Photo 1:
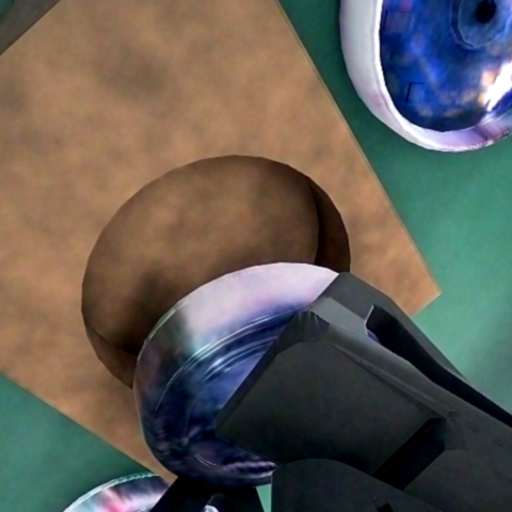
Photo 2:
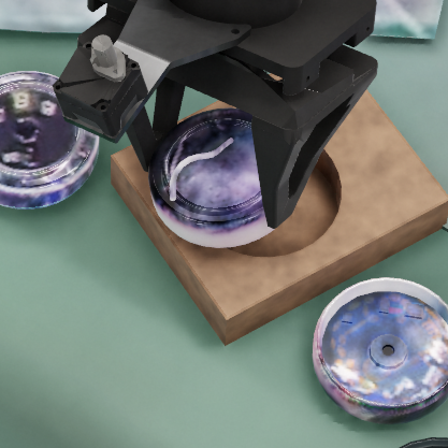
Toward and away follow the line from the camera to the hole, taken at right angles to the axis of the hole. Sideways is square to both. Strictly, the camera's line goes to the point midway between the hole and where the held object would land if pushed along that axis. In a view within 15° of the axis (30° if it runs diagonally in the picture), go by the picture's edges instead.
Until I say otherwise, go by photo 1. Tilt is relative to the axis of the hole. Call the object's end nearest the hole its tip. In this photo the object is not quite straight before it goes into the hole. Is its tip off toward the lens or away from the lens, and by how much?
Toward the lens, 6°
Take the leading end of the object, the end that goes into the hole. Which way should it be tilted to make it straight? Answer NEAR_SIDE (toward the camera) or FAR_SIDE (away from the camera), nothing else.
FAR_SIDE
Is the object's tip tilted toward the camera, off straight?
Yes.
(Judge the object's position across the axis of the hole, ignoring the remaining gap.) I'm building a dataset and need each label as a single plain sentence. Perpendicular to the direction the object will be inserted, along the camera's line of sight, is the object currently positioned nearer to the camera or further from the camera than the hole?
It is positioned further from the camera.
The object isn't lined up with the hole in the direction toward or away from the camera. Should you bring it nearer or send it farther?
Nearer
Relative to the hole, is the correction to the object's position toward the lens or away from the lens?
Toward the lens
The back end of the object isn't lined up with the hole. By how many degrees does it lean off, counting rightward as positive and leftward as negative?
-8°
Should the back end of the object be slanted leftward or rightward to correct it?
It should be slanted rightward.
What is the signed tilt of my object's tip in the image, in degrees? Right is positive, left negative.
8°
